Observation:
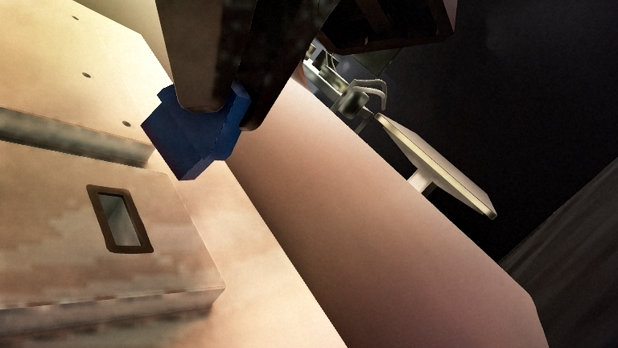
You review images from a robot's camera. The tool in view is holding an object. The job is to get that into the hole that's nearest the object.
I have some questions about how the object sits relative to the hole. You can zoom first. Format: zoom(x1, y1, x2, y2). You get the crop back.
zoom(0, 10, 330, 340)
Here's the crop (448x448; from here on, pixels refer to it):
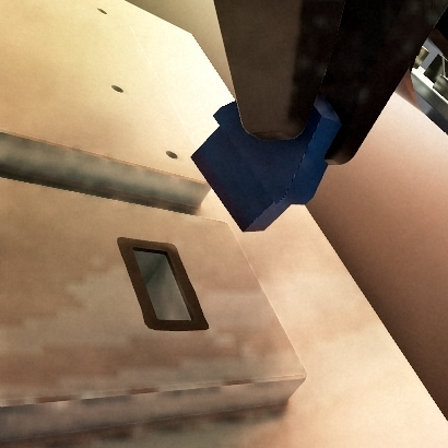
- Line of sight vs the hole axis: 53°
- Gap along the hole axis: 21.7 mm
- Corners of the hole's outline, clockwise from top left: [131, 246], [167, 251], [195, 320], [157, 319]
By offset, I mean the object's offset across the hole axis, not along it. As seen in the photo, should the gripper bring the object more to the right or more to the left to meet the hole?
It should bring it more to the left.
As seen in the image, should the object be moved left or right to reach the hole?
Left
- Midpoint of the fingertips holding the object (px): [298, 152]
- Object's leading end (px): [227, 194]
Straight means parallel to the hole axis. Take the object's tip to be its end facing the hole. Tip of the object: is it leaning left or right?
Left.
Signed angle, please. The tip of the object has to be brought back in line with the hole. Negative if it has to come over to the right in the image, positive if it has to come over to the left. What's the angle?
-9°
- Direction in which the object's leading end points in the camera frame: [-0.73, 0.63, 0.26]
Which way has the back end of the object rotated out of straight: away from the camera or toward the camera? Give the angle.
Toward the camera, 2°
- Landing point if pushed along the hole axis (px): [173, 274]
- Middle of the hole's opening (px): [162, 282]
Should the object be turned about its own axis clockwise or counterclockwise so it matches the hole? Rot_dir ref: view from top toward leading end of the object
Clockwise
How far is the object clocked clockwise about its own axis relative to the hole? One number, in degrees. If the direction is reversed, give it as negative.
-20
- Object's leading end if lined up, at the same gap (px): [218, 199]
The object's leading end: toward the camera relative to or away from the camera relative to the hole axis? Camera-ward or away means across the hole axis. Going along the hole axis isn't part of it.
Away
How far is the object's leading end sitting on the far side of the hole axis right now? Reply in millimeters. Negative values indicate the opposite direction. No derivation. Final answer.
3.8
